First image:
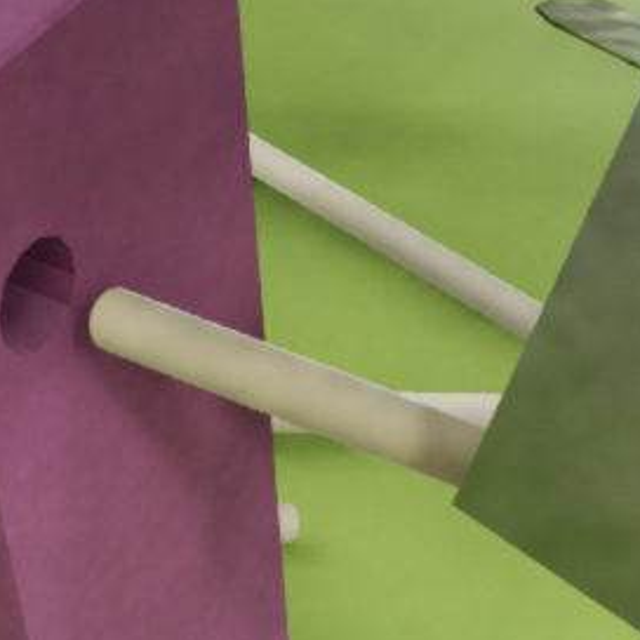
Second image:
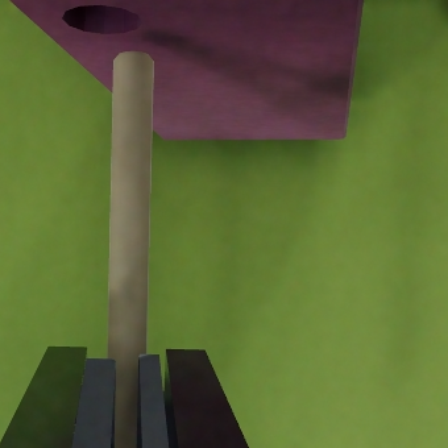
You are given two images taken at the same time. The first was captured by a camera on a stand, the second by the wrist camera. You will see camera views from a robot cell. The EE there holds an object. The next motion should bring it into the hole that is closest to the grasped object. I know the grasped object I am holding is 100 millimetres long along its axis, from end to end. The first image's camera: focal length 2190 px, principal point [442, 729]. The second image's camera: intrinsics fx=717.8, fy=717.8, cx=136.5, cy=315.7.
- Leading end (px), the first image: [103, 315]
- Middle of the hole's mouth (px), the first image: [37, 296]
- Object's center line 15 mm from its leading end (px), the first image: [299, 390]
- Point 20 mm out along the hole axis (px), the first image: [299, 400]
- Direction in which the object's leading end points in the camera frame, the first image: [-0.88, -0.38, 0.30]
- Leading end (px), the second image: [133, 56]
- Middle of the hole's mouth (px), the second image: [102, 20]
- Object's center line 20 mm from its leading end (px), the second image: [129, 250]
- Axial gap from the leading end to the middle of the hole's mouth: 2.9 mm
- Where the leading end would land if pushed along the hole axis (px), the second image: [135, 27]
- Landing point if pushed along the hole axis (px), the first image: [67, 301]
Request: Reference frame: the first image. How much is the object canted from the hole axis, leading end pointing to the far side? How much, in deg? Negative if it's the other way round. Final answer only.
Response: -1
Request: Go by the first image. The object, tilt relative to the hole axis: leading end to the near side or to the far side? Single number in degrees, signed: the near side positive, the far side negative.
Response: 1
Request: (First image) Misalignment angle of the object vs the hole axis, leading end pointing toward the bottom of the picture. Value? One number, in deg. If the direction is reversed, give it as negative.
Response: 0
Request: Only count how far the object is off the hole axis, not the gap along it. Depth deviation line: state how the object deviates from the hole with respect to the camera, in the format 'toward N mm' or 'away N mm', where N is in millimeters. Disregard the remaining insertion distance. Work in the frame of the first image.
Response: away 3.6 mm
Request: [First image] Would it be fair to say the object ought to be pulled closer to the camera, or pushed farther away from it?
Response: pulled
